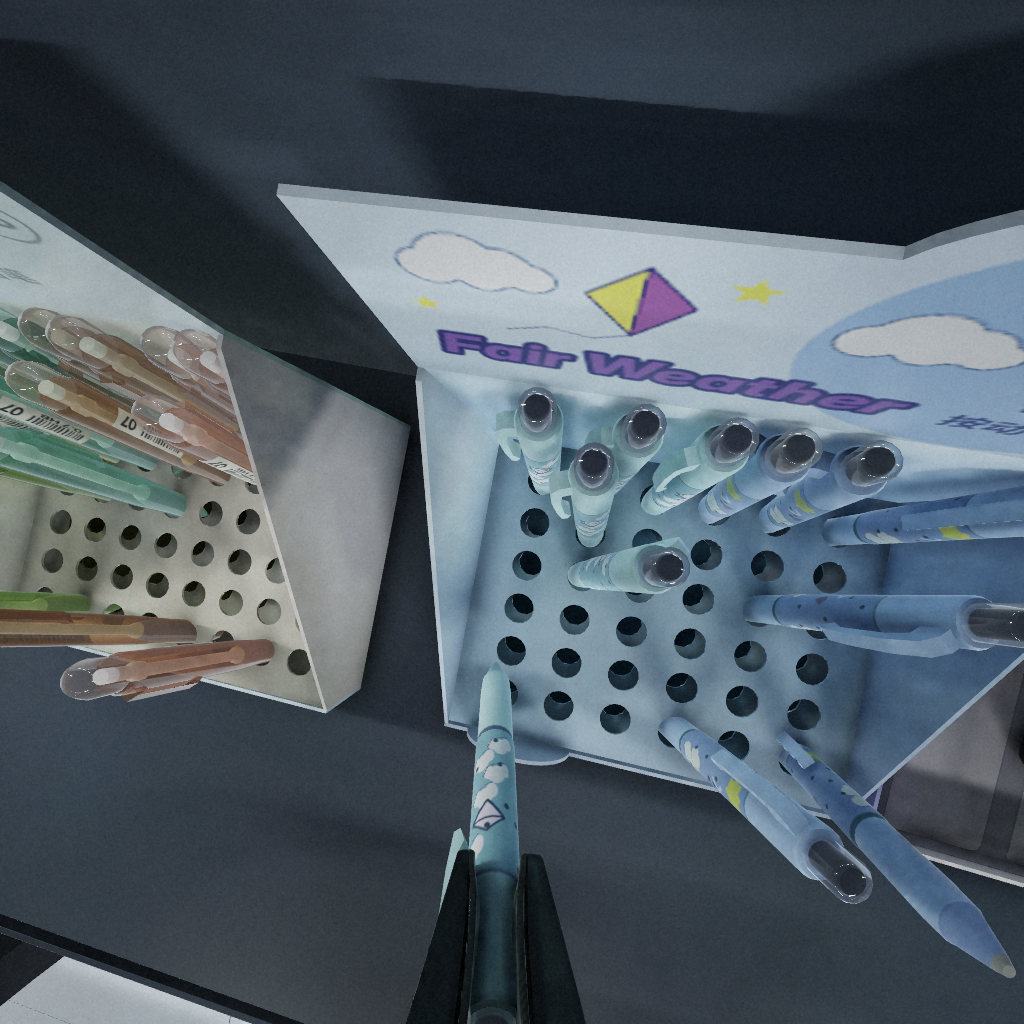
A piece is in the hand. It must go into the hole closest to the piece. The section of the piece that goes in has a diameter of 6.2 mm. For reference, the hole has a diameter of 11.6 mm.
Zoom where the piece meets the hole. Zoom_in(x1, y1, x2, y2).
zoom_in(440, 610, 540, 710)
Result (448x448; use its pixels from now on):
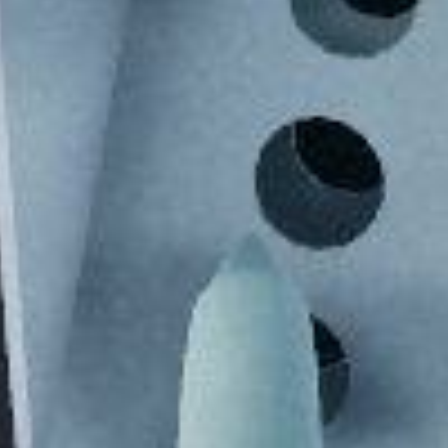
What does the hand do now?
Swing the piece's rear end 10.1 degrees left and 11.8 degrees up in the image, pivoting on its leading end. Shift the piece 4 mm right and 3 mm up in the image. Then push it straight in.
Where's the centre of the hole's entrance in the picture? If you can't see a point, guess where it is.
(318, 183)
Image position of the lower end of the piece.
(252, 245)
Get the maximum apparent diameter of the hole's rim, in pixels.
135
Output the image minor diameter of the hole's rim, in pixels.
129
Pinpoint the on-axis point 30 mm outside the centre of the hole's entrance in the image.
(255, 268)
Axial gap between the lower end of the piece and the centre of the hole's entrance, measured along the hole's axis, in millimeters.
11 mm
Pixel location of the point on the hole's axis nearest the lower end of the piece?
(297, 211)
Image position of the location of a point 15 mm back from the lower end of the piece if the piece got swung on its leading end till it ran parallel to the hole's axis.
(216, 292)
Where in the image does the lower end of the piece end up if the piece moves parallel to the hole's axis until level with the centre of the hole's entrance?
(275, 215)
